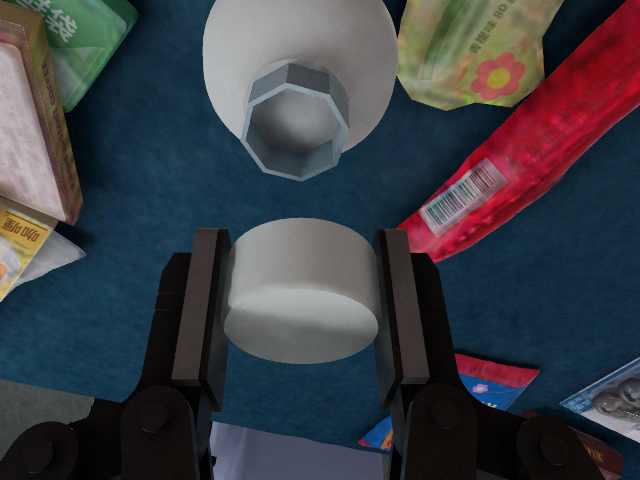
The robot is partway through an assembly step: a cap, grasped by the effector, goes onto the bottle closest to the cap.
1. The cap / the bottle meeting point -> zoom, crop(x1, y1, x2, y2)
crop(90, 50, 480, 440)
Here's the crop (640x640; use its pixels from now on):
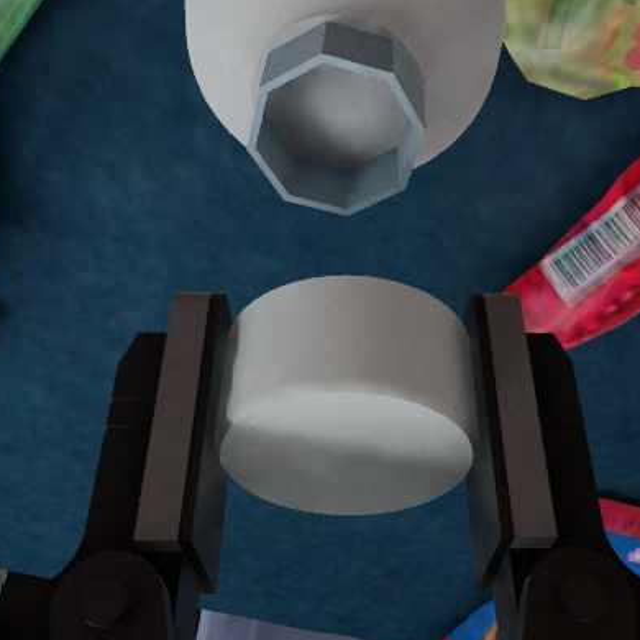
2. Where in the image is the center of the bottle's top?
(335, 140)
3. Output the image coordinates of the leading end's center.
(349, 355)
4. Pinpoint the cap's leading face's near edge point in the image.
(357, 275)
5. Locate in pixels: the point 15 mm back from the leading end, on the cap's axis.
(347, 444)
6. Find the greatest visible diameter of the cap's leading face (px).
244 px
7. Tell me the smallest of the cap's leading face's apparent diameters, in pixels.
143 px
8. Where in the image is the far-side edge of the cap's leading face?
(342, 418)
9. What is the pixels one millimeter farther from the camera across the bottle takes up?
5.3
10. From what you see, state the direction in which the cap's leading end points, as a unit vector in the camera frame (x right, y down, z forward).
[0.00, -0.78, 0.63]
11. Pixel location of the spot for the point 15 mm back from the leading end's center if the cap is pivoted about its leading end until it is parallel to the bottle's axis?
(345, 432)
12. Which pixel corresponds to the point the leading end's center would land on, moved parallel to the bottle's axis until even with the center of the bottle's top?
(355, 220)
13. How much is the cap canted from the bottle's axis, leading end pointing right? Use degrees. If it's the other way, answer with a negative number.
-1
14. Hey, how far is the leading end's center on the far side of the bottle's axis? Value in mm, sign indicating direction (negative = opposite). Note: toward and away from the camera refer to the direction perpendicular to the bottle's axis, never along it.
+16
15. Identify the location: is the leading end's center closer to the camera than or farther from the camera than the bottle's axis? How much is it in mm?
Farther, 16 mm
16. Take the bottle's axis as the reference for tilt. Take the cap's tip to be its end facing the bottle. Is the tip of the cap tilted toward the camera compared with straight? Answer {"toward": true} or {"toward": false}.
{"toward": true}
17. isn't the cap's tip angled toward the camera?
yes
